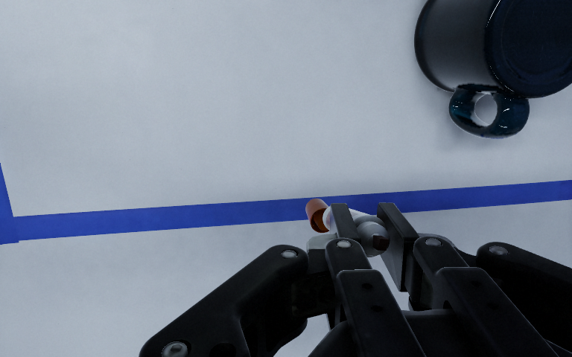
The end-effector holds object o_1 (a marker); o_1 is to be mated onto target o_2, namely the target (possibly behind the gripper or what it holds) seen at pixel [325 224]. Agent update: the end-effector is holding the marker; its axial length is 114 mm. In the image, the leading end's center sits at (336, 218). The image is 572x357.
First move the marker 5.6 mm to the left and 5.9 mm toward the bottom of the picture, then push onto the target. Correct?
Not yet. Tilt the marker's rear end 8 degrees to the right and 20 degrees toward the bottom of the picture, pivoting on its leading end. Then make that move, and slide it straight on.

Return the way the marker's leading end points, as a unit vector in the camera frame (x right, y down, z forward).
[-0.01, 0.02, 1.00]

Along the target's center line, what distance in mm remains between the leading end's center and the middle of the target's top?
4.7 mm

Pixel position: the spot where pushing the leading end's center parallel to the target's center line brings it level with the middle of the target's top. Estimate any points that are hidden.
(334, 215)

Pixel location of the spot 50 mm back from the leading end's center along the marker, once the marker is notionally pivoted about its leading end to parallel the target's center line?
(363, 257)

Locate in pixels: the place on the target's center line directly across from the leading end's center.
(327, 227)
